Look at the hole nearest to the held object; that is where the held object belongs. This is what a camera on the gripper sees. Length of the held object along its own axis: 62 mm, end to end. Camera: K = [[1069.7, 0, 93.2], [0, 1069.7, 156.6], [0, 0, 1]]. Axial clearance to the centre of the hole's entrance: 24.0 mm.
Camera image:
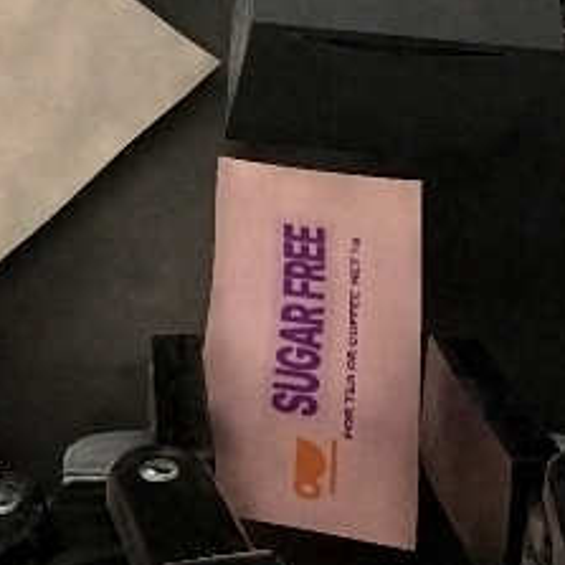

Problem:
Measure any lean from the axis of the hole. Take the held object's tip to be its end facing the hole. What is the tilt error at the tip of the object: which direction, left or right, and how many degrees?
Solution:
Right, 2°

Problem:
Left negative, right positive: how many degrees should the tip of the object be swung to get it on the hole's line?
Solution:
-2°
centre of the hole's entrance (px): (399, 49)
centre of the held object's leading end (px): (318, 169)
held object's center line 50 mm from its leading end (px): (305, 455)
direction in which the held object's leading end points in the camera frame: [0.13, -0.88, 0.45]
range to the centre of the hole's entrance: 20.4 cm
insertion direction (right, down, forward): [0.11, -0.88, 0.47]
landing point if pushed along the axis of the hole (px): (320, 56)
